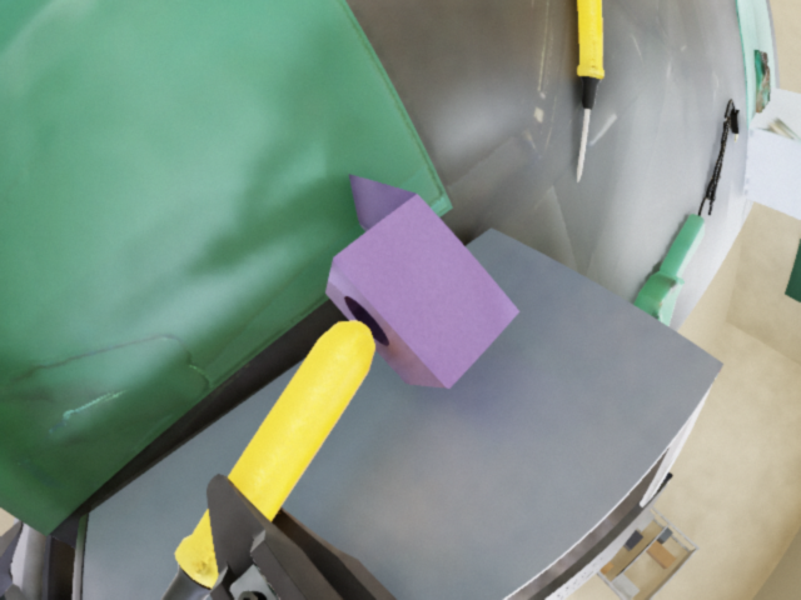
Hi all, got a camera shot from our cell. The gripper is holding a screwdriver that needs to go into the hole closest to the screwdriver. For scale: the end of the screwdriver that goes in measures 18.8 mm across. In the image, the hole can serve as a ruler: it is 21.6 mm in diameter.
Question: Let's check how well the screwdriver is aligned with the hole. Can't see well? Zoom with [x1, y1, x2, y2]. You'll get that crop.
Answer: [170, 230, 460, 520]
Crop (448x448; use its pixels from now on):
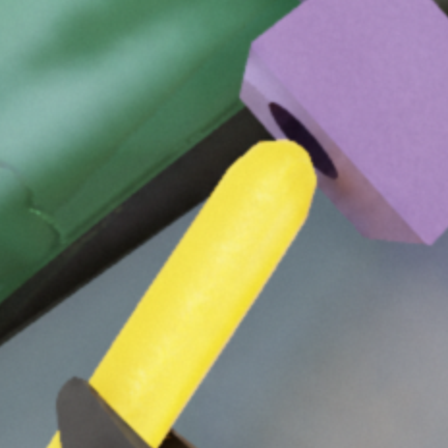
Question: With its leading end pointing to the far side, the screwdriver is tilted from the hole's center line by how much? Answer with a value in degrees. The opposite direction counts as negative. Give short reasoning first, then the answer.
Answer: If it were straight, the screwdriver would be seen about 79° from end-on
It's seen about 70° from end-on
Its back end leans 79 - 70 = 9° to the near side, so its leading end points to the far side
Final answer: 9
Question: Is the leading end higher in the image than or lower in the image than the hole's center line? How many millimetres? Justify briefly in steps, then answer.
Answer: Leading end at (296, 150), hole at (302, 141)
Gap along the axis ≈ 2.3 mm
Pushed straight in, it lands at (304, 143)
Its miss has a component of 2.2 px toward the bottom of the picture
Scale that way ≈ 4.69 px/mm
Offset = 2.2 / 4.69 = 0.5 mm
Final answer: lower, 0.5 mm
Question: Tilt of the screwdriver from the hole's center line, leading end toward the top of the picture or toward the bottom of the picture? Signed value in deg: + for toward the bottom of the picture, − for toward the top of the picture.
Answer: -13
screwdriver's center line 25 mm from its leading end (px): (229, 246)
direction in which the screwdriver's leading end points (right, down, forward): [0.49, -0.74, 0.46]
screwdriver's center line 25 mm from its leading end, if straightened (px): (208, 228)
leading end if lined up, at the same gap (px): (294, 148)
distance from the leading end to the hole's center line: 0.5 mm
